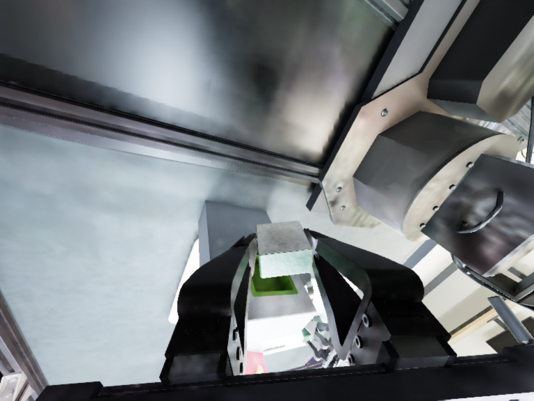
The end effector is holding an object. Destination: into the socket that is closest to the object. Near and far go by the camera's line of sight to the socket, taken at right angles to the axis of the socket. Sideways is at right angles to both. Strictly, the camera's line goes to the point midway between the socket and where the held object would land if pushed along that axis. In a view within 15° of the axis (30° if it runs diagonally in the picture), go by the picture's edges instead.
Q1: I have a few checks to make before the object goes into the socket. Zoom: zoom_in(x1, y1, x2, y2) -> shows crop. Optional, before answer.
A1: zoom_in(210, 210, 370, 370)
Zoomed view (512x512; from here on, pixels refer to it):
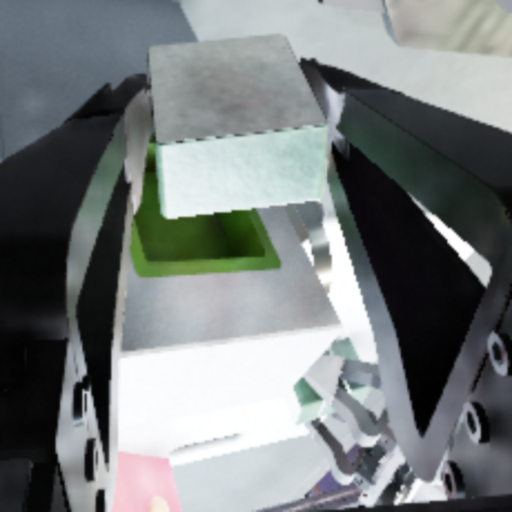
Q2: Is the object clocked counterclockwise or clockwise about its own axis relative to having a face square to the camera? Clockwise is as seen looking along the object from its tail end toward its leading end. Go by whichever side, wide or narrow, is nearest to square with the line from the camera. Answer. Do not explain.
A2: Counterclockwise
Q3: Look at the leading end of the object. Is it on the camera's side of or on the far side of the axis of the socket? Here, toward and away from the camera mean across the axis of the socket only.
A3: Camera's side
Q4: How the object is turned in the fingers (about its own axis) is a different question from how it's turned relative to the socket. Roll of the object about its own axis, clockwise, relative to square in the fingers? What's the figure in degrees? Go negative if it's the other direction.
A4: -3
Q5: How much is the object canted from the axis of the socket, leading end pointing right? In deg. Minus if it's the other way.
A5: 25
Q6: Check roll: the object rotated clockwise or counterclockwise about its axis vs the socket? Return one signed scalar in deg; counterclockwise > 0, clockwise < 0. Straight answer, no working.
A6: -14
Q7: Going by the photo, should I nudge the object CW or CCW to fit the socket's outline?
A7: Nudge it 14° CCW.
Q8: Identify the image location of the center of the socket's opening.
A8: (187, 196)
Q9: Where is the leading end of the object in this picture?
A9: (229, 152)
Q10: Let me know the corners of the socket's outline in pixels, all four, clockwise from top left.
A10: (112, 140), (218, 146), (267, 256), (146, 262)
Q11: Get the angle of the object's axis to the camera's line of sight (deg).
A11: 48
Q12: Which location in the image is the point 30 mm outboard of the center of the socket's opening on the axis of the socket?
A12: (233, 121)
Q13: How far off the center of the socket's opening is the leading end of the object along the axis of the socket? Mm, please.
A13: 29.5 mm
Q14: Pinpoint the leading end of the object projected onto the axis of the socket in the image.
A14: (232, 122)
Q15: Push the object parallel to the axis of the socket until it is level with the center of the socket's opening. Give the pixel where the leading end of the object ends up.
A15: (181, 228)
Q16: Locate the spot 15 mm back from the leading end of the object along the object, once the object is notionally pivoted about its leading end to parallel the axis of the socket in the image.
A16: (257, 108)
